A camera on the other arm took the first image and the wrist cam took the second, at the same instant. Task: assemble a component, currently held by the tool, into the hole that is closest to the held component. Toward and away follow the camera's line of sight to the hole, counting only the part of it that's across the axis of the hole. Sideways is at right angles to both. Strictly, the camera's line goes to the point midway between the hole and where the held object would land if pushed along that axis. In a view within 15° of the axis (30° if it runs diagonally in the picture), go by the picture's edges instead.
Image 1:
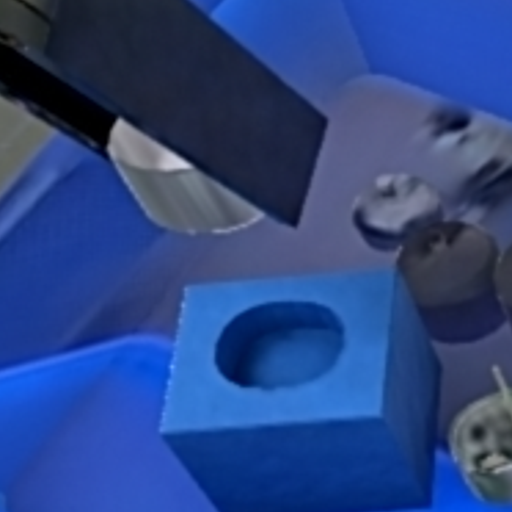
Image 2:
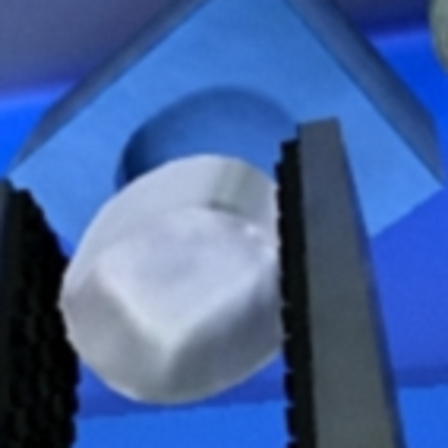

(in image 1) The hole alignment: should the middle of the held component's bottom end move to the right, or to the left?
left

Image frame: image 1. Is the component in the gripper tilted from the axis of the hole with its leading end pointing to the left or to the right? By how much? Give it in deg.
right, 1°

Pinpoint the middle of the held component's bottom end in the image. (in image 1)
(216, 192)

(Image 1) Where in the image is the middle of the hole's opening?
(279, 344)

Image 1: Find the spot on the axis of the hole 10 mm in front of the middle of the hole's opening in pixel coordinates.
(259, 310)

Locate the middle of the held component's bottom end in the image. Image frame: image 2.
(194, 254)

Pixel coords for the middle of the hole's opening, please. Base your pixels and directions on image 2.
(213, 177)

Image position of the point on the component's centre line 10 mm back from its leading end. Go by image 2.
(183, 289)

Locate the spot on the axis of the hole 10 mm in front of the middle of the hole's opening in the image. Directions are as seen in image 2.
(206, 202)

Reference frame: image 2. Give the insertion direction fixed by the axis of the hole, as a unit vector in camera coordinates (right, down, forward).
[0.12, -0.43, 0.90]

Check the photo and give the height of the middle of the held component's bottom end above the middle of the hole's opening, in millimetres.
37.7 mm

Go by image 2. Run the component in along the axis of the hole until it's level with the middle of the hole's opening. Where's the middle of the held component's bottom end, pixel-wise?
(221, 149)

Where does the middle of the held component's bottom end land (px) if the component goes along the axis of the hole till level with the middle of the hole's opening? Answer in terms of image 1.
(297, 334)
